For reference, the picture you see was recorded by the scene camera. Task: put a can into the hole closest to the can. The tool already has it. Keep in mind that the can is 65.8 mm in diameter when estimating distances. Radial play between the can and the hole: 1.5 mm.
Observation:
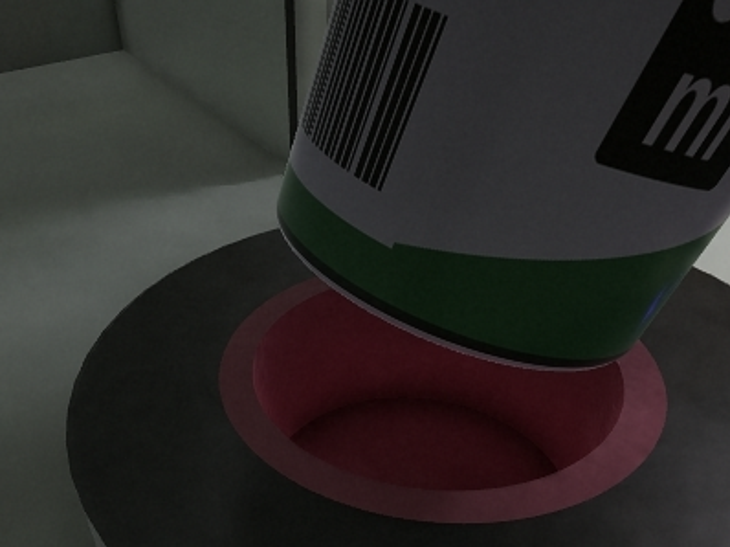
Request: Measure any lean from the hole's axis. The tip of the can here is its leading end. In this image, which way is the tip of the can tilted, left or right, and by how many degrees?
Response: Left, 18 degrees
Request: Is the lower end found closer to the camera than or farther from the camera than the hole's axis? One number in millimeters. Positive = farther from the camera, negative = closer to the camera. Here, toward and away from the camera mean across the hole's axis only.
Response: 4
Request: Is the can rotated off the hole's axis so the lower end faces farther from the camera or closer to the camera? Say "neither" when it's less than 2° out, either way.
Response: Closer
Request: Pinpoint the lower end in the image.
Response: [446, 269]
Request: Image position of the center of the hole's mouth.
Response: [428, 361]
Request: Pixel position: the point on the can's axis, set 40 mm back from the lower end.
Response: [569, 18]
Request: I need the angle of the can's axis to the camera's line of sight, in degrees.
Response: 70°
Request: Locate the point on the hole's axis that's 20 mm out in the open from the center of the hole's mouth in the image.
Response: [439, 268]
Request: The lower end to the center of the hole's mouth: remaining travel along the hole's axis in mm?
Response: 18 mm
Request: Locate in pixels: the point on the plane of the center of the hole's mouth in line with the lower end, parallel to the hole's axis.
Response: [436, 351]
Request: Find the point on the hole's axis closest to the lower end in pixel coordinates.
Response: [438, 279]
